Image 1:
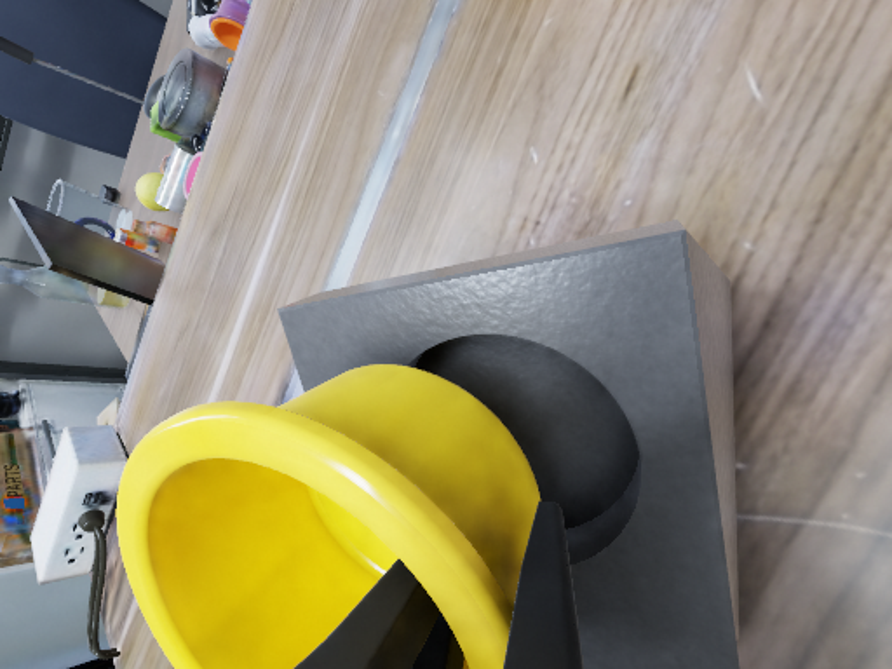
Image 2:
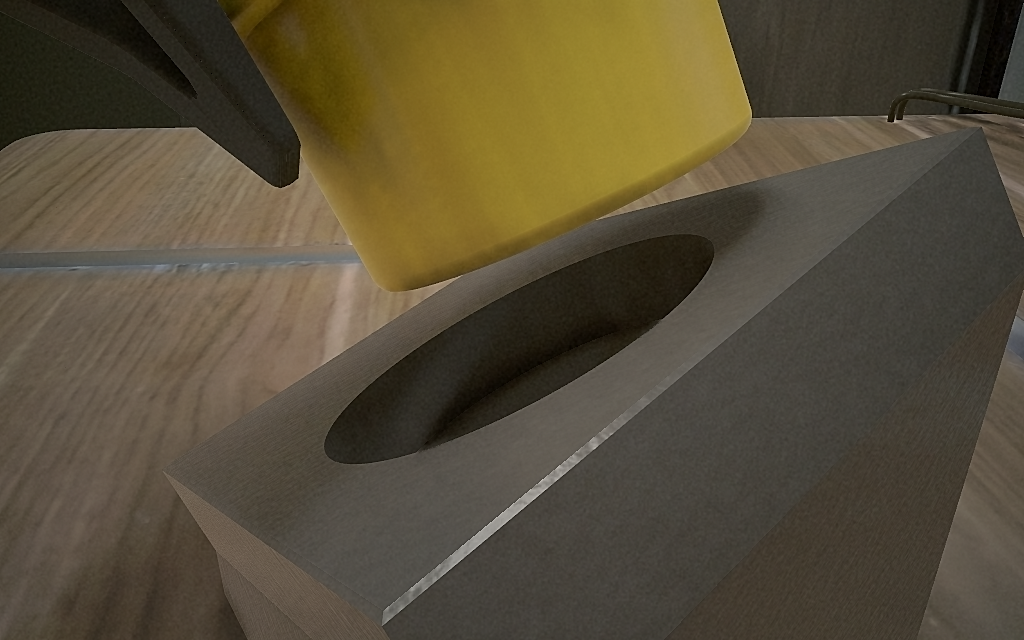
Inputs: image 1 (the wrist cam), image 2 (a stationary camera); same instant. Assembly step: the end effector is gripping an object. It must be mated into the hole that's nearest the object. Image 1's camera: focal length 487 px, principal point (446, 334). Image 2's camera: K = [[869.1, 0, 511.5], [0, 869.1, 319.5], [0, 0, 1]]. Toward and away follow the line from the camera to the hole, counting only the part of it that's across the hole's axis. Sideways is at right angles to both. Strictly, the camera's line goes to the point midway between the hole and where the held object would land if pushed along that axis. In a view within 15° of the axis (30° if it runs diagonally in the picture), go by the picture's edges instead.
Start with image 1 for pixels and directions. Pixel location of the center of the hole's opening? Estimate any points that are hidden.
(498, 460)

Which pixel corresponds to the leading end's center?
(413, 484)

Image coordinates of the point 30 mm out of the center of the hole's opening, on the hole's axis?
(463, 535)

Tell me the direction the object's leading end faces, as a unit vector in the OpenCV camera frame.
[0.40, -0.31, 0.86]

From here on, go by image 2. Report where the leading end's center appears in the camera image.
(562, 208)

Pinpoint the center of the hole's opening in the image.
(513, 337)

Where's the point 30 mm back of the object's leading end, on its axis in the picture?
(487, 39)

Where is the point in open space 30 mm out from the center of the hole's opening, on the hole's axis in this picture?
(425, 173)

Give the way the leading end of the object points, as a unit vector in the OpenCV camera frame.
[0.41, 0.89, 0.20]

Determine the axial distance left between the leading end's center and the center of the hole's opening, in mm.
13.9 mm

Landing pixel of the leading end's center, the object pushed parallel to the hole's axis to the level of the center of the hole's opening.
(599, 280)

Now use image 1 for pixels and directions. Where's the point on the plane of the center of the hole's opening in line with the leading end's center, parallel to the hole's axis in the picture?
(433, 456)

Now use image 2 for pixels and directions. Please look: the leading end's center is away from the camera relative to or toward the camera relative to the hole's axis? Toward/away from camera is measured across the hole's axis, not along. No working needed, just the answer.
Away

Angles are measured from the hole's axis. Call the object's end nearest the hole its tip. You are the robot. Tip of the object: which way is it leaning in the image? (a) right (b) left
b

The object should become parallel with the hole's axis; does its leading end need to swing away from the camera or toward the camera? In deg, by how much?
Away, 1.7°

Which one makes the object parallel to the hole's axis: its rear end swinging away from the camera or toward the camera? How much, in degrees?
Toward, 1.7°
